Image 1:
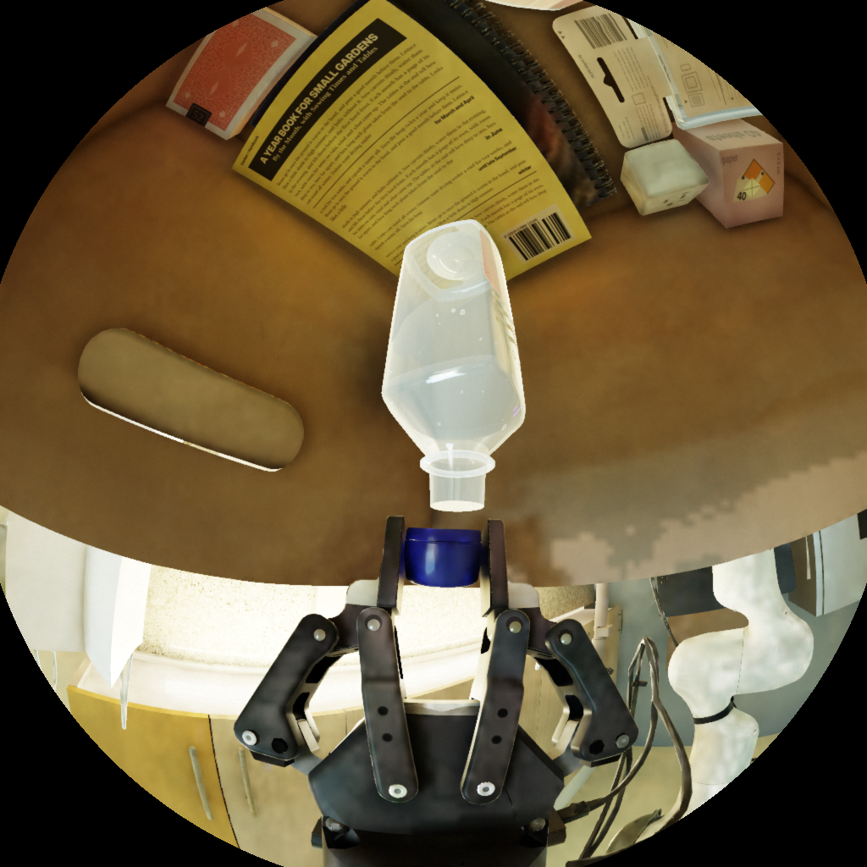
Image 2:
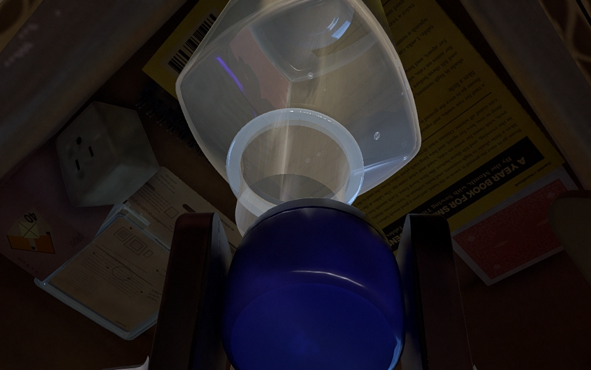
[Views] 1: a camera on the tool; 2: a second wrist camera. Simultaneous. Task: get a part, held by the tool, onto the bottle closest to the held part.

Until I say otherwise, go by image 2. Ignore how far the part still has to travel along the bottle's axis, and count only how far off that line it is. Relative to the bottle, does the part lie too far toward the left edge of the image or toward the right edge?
It lies too far toward the right edge.

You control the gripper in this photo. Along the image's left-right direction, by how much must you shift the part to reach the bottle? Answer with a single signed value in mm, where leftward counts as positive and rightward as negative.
+5.7 mm

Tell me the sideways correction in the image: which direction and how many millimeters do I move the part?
Left, 5.7 mm

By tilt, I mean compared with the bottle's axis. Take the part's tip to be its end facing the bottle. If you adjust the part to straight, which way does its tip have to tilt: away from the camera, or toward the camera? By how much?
Toward the camera, 7 degrees

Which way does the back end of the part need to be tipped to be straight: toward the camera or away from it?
The back end needs to be tipped away from the camera.

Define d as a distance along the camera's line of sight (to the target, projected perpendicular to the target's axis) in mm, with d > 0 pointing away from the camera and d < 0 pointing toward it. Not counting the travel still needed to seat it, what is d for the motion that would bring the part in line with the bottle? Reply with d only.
-2.2
